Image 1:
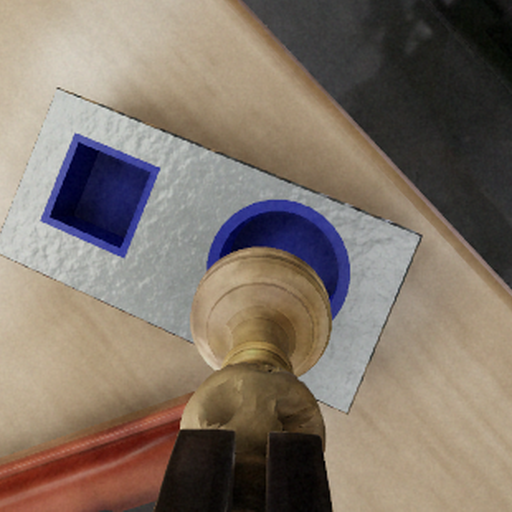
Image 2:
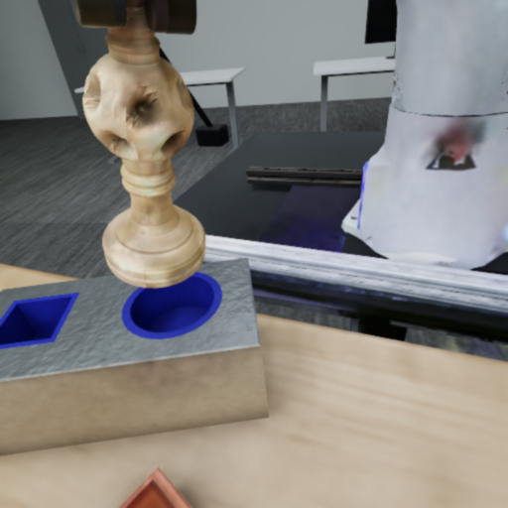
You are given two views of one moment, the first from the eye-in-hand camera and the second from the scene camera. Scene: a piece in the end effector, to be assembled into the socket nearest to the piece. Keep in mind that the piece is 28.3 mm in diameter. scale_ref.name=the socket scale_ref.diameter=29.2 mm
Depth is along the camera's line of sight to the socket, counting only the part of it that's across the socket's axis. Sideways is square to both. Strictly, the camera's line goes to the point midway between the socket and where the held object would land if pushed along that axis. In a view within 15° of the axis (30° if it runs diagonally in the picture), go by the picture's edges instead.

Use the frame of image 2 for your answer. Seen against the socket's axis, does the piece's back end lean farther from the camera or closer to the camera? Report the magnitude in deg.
16 deg closer
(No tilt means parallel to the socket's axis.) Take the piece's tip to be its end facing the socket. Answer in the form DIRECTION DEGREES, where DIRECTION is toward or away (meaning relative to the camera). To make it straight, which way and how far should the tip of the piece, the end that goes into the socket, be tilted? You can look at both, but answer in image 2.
toward 16
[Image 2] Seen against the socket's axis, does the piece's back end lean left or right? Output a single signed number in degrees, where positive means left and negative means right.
-7
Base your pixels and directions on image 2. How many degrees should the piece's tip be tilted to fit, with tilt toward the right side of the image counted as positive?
7°
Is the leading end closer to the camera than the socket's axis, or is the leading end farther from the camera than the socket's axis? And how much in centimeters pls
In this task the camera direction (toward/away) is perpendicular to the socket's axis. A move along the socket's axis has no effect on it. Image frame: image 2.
0.55 cm closer
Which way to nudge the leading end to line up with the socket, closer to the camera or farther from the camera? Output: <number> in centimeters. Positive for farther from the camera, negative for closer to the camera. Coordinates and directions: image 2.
0.55
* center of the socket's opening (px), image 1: (277, 271)
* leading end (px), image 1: (261, 309)
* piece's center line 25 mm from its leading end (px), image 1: (258, 373)
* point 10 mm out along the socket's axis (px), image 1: (272, 275)
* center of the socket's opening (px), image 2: (172, 301)
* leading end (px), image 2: (157, 252)
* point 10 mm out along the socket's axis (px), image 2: (166, 278)
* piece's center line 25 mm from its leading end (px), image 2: (150, 182)
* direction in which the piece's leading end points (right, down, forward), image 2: [-0.14, 0.68, 0.72]
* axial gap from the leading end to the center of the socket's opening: 2.39 cm
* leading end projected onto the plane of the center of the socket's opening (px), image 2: (175, 310)
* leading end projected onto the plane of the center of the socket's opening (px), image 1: (274, 293)
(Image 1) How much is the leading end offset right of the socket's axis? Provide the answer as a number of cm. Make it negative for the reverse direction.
-0.08
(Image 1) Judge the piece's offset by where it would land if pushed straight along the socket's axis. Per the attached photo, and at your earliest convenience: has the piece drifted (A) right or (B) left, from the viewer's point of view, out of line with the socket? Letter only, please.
B
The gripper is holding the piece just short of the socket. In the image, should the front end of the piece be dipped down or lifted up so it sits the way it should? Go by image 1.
down
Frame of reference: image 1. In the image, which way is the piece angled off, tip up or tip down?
Tip up
